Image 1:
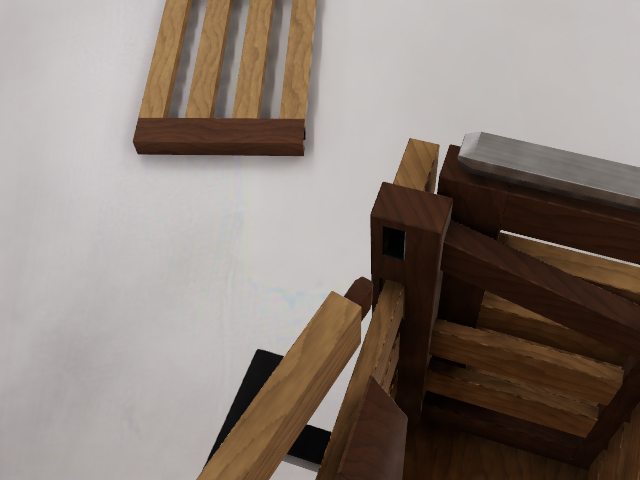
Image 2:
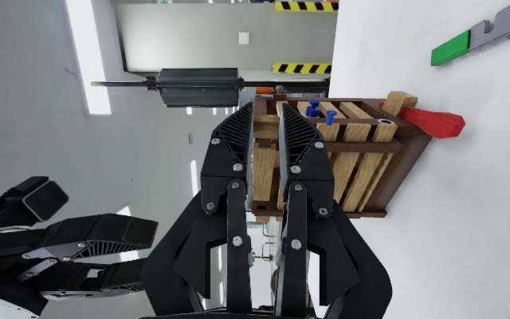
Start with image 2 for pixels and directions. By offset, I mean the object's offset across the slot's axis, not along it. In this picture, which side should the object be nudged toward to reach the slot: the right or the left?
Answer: It should be nudged toward the right.
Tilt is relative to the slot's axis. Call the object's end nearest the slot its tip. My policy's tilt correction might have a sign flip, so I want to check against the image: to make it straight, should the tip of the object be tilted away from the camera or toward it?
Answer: The tip should be tilted toward the camera.
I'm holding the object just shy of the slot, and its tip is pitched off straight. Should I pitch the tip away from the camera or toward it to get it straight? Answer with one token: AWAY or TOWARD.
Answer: TOWARD
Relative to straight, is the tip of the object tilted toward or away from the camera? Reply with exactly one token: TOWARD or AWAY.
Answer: AWAY
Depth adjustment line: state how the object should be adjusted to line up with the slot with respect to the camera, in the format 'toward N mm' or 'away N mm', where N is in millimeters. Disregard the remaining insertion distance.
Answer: away 2.6 mm
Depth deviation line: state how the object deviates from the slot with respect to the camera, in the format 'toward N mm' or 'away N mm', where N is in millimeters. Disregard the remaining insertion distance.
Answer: toward 2.6 mm
